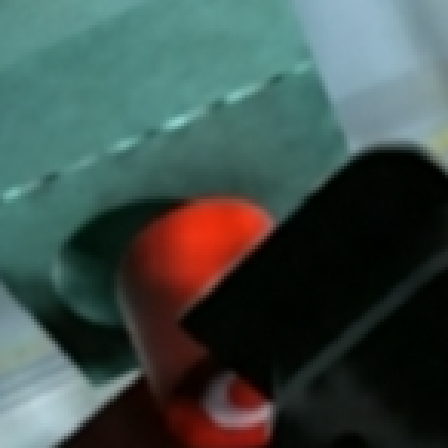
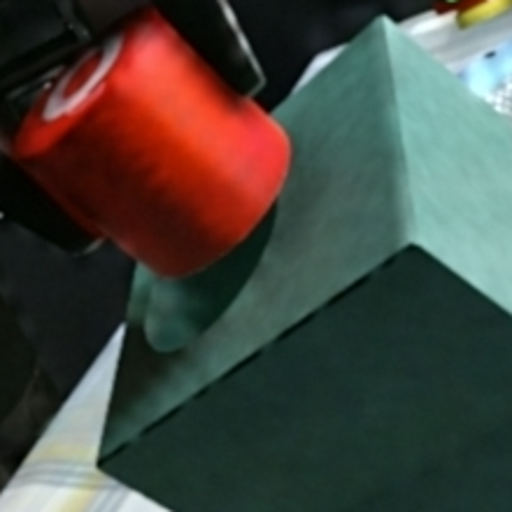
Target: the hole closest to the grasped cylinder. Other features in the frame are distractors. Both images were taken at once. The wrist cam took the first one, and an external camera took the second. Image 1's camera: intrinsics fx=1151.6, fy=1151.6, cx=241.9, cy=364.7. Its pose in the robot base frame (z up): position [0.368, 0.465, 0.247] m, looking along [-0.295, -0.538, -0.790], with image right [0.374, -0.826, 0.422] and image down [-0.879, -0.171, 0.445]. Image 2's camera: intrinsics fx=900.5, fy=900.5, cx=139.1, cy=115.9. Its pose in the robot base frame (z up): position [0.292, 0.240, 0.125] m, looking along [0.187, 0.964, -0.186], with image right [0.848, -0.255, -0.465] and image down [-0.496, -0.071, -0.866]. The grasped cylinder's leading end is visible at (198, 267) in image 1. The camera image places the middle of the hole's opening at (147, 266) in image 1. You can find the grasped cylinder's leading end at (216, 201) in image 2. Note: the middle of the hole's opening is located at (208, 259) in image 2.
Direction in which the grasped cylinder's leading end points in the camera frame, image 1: [-0.34, -0.72, 0.60]
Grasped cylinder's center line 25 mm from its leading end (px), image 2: (101, 95)
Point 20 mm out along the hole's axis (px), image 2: (108, 191)
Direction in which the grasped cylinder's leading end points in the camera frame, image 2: [0.70, 0.65, 0.31]
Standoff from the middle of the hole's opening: 6.0 mm
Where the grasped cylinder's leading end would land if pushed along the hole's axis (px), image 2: (246, 222)
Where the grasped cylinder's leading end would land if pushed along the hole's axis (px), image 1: (191, 241)

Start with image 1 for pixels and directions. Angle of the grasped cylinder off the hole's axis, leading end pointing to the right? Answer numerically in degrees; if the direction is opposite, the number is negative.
-7

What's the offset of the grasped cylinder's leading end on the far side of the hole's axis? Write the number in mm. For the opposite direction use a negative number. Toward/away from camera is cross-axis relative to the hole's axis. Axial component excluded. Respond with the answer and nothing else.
-3.4

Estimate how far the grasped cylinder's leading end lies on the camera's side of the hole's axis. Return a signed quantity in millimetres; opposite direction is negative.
3.4

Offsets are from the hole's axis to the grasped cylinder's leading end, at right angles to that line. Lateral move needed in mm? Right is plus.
-8.5 mm

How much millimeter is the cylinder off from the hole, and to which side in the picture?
8.5 mm to the right
